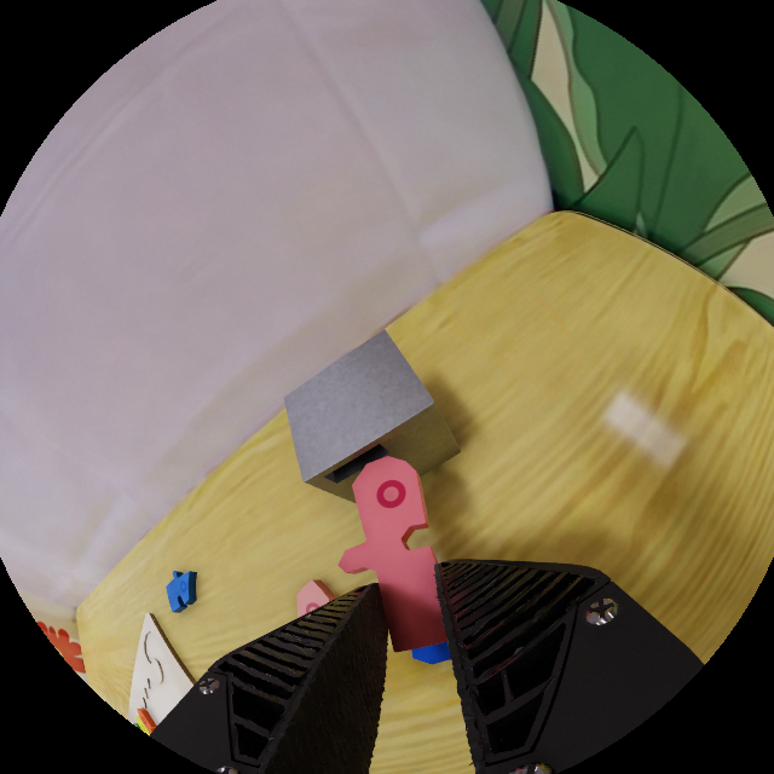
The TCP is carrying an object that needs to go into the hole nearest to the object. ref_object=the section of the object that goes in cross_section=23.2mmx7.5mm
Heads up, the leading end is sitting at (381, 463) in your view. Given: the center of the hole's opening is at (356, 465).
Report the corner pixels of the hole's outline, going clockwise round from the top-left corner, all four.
(323, 477), (379, 443), (390, 452), (336, 483)

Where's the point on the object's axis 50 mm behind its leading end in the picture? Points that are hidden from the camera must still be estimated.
(415, 599)

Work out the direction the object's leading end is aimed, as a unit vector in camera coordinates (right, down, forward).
[-0.22, -0.71, 0.67]

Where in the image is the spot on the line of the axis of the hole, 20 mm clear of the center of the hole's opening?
(375, 511)

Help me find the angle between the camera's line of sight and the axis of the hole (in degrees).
61 deg

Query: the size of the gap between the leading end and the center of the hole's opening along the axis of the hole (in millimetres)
4 mm

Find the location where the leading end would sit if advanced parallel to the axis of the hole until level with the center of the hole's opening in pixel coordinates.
(376, 453)

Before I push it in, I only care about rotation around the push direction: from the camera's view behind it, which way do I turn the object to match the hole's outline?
Counterclockwise

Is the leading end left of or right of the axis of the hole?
Right

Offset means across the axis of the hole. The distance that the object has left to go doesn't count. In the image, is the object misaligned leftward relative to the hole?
No

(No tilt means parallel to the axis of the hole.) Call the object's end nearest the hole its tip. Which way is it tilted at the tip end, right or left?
right

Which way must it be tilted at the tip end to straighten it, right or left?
left

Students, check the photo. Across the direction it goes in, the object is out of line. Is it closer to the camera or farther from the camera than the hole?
Closer

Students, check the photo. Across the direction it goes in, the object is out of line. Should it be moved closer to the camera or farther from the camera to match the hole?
Farther

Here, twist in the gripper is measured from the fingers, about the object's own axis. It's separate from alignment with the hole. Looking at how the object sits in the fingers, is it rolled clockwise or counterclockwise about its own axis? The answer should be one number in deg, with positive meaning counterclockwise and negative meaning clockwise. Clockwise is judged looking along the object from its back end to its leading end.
0
